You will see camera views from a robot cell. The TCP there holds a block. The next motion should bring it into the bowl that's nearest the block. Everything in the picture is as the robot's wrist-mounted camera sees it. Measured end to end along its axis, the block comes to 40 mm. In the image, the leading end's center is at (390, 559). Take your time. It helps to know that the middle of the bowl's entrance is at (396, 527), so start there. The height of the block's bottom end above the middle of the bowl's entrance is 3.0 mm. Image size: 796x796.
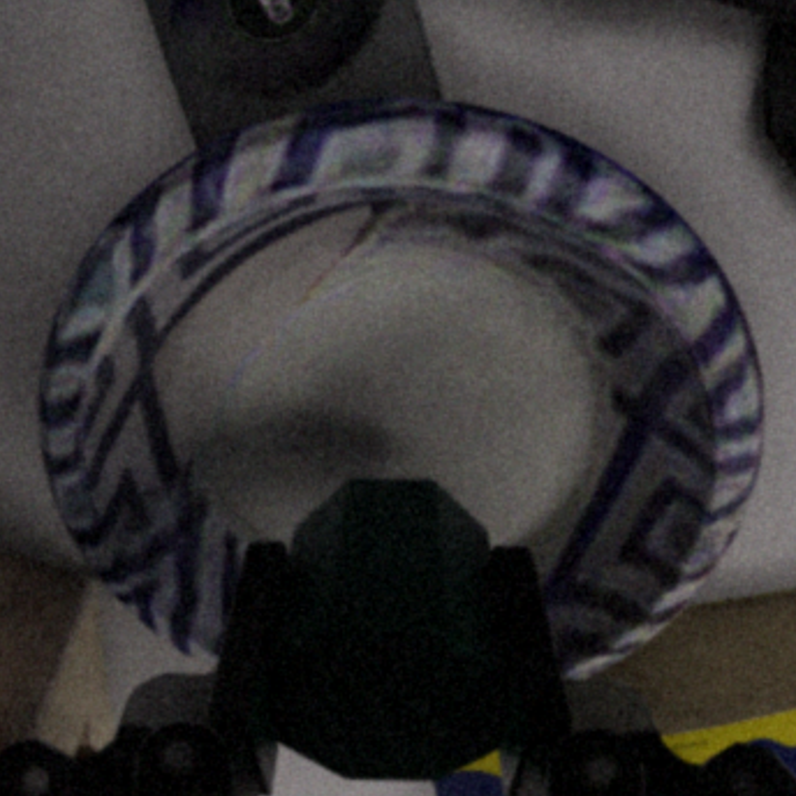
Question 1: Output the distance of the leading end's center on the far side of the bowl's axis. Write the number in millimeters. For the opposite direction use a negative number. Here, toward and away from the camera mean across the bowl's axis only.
5.9

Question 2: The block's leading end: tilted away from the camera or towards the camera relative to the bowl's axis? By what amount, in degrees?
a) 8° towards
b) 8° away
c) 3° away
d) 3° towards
b
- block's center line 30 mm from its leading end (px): (388, 672)
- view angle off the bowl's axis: 42°
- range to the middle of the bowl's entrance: 12.1 cm
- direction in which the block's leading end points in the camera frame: [-0.05, -0.49, 0.87]
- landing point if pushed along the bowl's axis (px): (391, 548)
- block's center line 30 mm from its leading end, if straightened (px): (388, 687)
